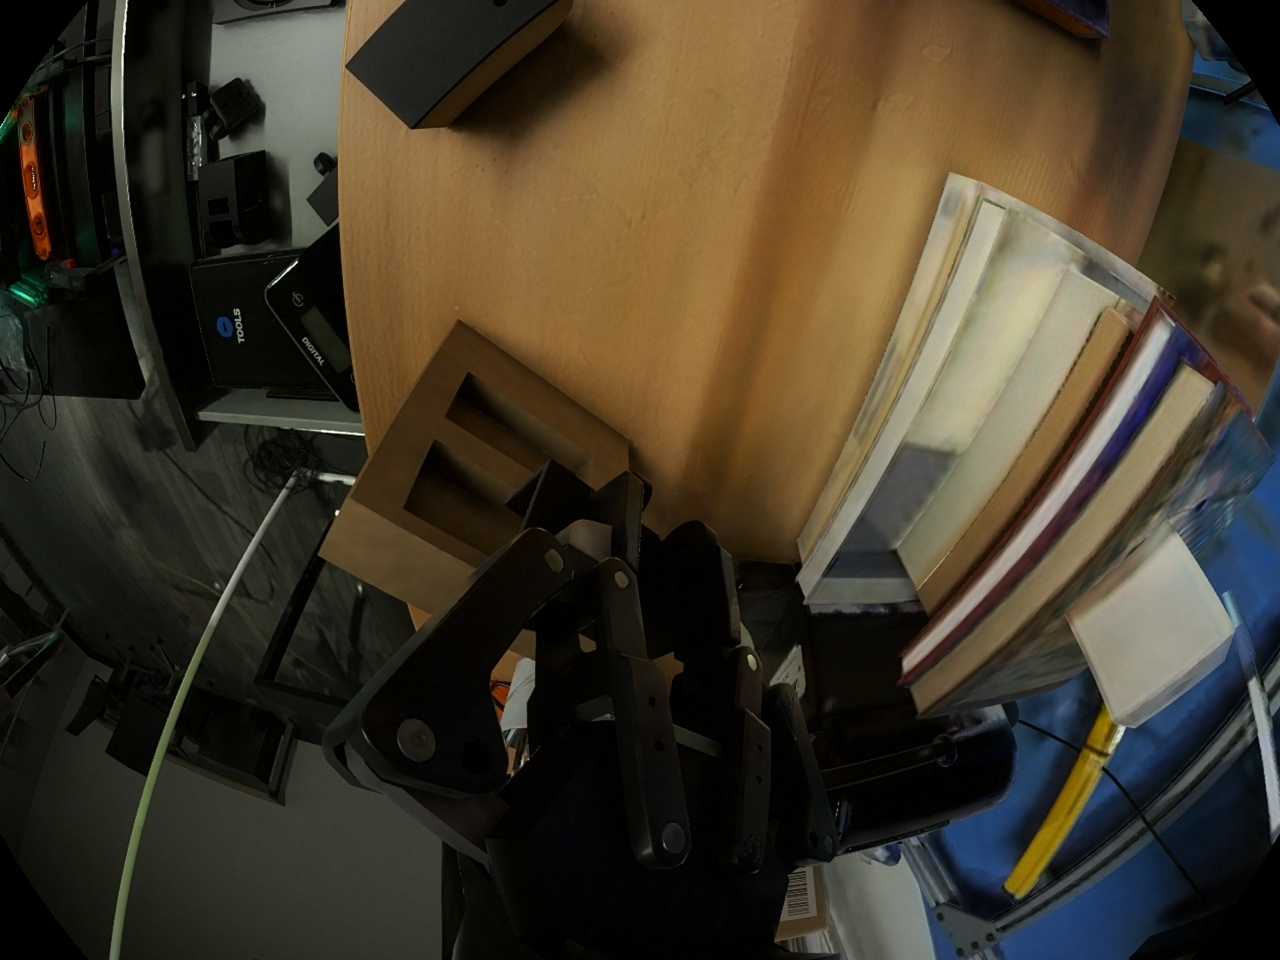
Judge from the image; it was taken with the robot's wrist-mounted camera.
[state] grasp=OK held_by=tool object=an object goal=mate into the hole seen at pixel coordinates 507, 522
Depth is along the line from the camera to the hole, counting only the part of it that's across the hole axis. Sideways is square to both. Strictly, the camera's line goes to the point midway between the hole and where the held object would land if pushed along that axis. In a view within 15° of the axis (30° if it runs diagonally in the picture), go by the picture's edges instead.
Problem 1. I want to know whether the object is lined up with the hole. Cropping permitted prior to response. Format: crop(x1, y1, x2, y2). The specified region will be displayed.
crop(220, 370, 730, 880)
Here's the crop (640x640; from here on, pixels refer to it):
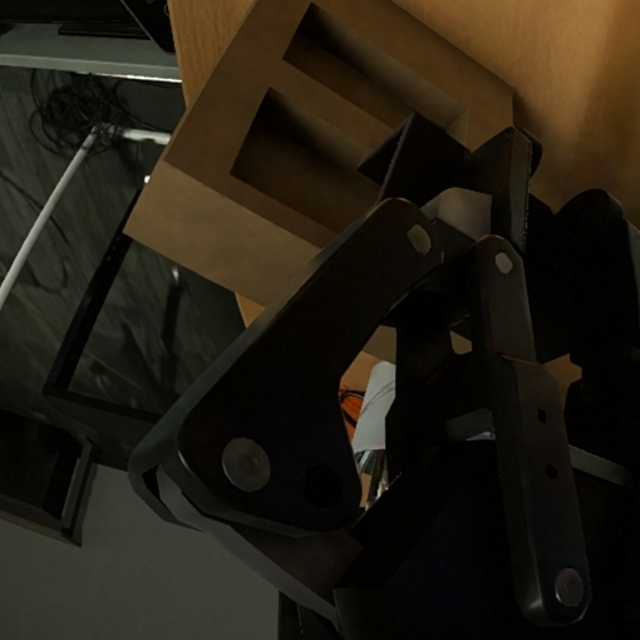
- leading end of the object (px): [443, 271]
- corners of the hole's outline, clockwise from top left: [268, 85], [463, 204], [458, 296], [229, 173]
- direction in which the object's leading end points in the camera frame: [-0.67, 0.49, 0.56]
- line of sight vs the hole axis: 48.1°
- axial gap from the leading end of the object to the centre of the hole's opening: 4.5 mm
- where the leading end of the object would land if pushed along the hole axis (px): [435, 278]
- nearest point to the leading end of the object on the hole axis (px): [368, 184]
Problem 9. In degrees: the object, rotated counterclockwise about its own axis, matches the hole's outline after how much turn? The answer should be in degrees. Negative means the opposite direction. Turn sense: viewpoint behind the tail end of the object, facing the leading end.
4.9
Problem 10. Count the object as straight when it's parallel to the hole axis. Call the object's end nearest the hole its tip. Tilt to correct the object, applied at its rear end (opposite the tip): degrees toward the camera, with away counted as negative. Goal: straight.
-6.5°
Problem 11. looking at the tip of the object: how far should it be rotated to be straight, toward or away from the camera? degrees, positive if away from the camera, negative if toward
-6.5°
